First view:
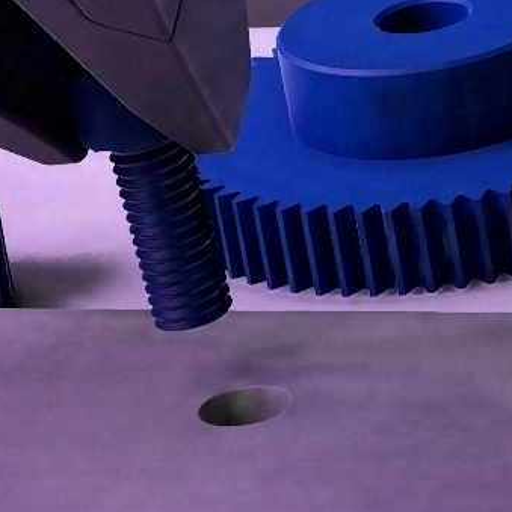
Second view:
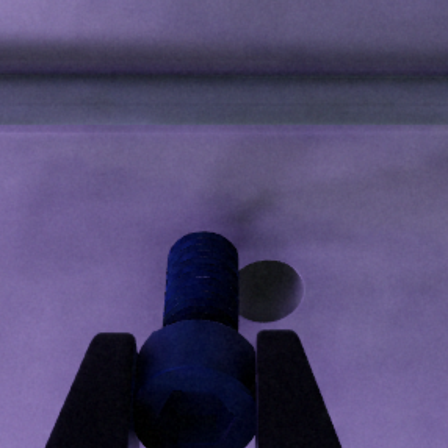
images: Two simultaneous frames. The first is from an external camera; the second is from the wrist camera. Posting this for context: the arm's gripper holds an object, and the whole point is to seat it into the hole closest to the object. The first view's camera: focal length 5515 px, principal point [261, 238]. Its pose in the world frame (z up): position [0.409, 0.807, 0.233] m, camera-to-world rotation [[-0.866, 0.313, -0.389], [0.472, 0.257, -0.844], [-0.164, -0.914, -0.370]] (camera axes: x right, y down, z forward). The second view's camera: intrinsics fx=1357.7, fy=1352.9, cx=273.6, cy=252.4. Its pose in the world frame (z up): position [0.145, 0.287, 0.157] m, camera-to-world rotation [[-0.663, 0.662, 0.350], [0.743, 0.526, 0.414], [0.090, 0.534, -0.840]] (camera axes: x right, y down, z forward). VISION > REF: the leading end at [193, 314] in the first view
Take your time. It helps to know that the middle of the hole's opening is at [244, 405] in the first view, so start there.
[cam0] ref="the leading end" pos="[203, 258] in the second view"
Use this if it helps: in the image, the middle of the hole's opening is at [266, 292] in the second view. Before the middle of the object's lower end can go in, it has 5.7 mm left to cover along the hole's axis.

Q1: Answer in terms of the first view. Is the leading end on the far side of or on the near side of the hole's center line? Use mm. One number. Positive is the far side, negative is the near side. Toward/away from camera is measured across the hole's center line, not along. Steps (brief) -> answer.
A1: The first view: leading end at [193, 314], hole at [244, 405]
The second view: leading end at [203, 258], hole at [266, 292]
Let g be the gap along the axis, d the offset away from the first view's camera, and s the offset to the right in the first view
s ≈ -3.3 mm
In the first view it looks 9.7 mm out along the axis: 0.92 g + 0.4 d = 9.7
In the second view it looks -5.0 mm out along the axis: 0.57 g - 0.79 d - 0.24 s = -5.0
Solving: g = 5.6 mm, d = 11.4 mm
So: 11.4

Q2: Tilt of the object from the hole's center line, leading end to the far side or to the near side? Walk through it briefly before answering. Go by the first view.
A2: If it were straight, the object would be seen about 68° from end-on
It's seen about 69° from end-on
Its rear end leans 69 - 68 = 1° to the far side, so its leading end points to the near side
So: near side
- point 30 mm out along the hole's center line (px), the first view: [192, 120]
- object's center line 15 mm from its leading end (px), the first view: [157, 175]
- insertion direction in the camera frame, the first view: [0.16, 0.91, 0.37]
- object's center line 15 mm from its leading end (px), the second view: [199, 335]
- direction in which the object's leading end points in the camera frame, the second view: [-0.01, -0.54, 0.84]
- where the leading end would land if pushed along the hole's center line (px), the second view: [201, 232]
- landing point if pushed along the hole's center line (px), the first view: [203, 366]

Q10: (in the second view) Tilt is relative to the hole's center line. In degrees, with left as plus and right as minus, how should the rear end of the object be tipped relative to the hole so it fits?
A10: -4°
